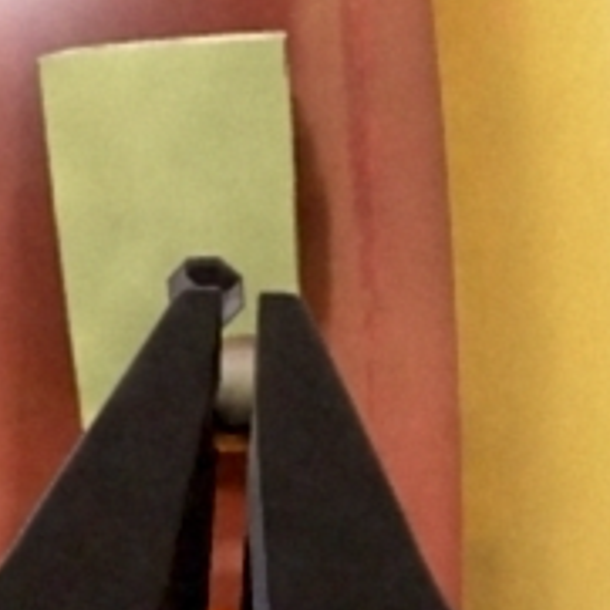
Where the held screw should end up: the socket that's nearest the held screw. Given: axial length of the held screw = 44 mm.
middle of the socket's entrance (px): [205, 293]
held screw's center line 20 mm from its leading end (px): [238, 388]
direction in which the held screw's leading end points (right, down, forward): [0.05, -0.11, 0.99]
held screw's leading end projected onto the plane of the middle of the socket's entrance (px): [253, 287]
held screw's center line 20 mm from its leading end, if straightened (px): [229, 453]
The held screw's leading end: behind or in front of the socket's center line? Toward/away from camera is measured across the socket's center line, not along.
in front
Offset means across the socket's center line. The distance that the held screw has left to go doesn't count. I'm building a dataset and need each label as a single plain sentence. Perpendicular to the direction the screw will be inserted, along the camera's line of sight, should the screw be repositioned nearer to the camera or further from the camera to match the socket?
It should be repositioned further from the camera.
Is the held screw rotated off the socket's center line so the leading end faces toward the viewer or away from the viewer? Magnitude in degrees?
17.1 deg away
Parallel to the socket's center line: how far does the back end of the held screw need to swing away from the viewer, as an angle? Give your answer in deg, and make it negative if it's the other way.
17.1
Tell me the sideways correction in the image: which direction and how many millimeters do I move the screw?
Left, 6.2 mm
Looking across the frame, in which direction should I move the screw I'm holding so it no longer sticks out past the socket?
To the left.
